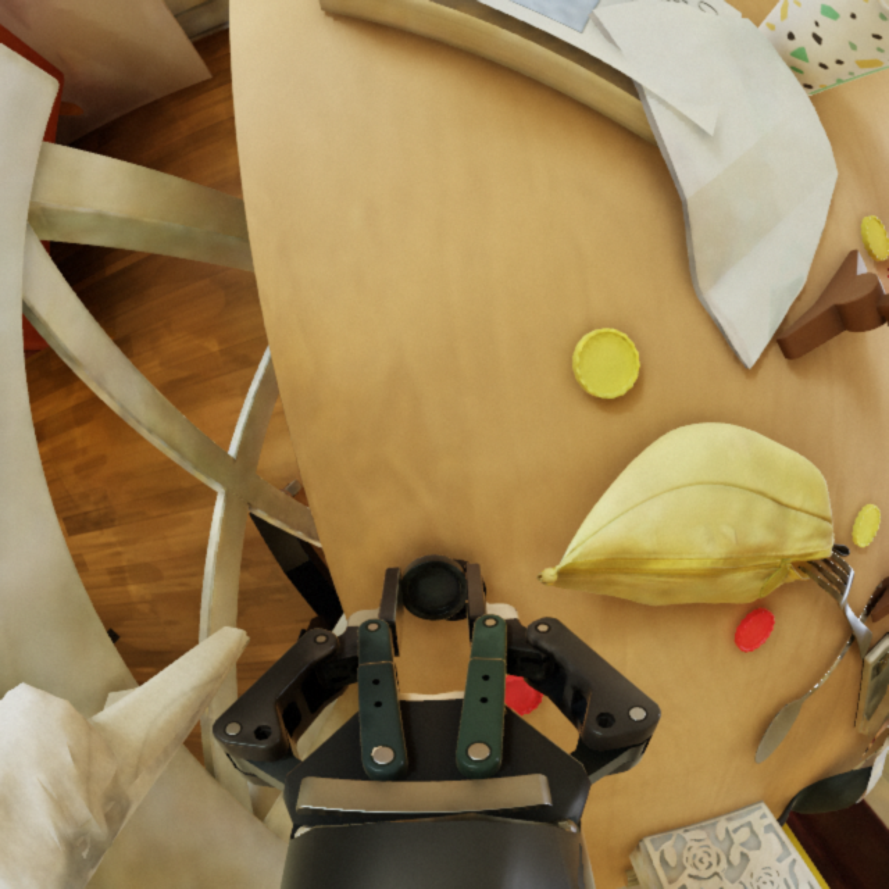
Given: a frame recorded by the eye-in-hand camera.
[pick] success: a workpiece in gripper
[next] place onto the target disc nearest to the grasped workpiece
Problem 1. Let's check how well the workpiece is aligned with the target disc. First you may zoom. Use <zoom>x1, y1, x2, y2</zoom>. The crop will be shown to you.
<zoom>300, 460, 510, 670</zoom>
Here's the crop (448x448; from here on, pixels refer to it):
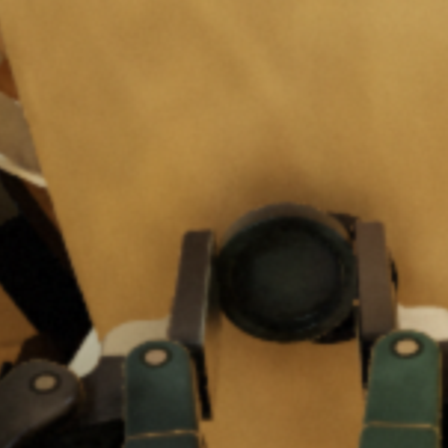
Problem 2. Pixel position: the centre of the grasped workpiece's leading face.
[285, 266]
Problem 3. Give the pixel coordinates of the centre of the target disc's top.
[328, 287]
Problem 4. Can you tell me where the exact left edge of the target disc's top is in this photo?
[257, 292]
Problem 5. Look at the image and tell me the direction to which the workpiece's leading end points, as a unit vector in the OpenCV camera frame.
[-0.05, -0.19, 0.98]
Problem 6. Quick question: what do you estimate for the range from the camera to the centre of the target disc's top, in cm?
21.9 cm
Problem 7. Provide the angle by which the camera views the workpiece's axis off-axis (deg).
29
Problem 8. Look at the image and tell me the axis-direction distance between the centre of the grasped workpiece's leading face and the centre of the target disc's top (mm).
3.1
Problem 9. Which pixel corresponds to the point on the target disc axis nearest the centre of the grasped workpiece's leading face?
[329, 294]
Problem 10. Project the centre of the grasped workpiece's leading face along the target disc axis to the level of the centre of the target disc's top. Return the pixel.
[285, 259]
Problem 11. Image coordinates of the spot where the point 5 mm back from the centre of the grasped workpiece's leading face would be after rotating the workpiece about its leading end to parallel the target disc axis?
[286, 277]
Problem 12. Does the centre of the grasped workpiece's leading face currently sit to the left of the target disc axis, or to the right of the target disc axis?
left
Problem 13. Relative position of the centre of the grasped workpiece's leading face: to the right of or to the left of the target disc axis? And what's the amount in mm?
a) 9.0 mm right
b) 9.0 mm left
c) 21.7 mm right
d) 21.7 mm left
b
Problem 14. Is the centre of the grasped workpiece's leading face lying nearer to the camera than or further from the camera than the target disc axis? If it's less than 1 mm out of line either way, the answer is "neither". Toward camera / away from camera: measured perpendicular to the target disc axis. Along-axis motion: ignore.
nearer
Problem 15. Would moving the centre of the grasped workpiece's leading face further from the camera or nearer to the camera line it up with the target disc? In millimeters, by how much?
8.0 mm further
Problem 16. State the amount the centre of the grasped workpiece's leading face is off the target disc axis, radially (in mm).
12.0
